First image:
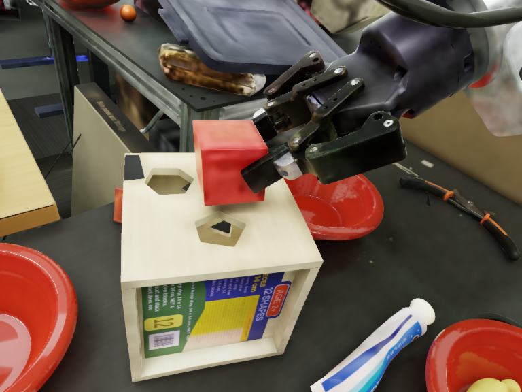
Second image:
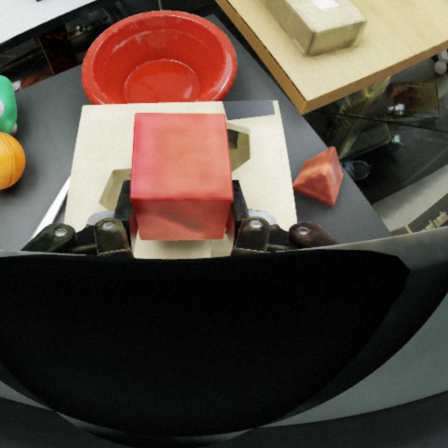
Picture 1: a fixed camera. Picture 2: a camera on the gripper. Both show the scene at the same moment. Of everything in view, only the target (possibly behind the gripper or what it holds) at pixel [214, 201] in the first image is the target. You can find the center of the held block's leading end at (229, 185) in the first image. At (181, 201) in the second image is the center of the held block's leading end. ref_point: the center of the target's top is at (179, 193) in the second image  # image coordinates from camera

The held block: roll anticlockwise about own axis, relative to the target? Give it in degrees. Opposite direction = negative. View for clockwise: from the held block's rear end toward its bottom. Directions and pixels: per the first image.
+1
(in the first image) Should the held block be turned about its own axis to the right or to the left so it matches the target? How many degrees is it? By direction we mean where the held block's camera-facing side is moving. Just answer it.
1° left
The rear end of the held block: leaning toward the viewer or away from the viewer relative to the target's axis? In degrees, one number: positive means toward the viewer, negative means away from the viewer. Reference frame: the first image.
0
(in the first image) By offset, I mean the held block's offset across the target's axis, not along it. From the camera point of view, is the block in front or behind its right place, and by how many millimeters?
Behind, 4.6 mm
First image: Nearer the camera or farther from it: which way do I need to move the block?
Nearer the camera.
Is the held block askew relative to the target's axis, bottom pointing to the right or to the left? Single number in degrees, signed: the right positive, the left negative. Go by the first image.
+1
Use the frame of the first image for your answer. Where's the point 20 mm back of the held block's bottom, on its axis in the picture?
(231, 165)
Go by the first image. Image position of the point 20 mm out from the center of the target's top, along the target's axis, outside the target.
(216, 182)
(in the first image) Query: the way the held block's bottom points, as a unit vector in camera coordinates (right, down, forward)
[-0.14, 0.76, 0.63]
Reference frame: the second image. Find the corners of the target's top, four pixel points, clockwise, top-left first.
(82, 104), (278, 99), (306, 302), (52, 301)
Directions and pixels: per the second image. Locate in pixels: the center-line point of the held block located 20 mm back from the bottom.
(179, 186)
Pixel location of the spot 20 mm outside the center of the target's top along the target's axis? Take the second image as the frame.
(177, 179)
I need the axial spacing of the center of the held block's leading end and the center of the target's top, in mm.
14.6
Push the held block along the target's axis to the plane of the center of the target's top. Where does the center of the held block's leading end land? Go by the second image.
(182, 210)
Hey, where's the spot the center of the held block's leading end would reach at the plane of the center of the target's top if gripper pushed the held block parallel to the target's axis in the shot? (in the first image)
(227, 199)
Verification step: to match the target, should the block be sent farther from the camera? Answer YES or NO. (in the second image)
YES
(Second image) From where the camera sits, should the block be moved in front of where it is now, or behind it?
behind
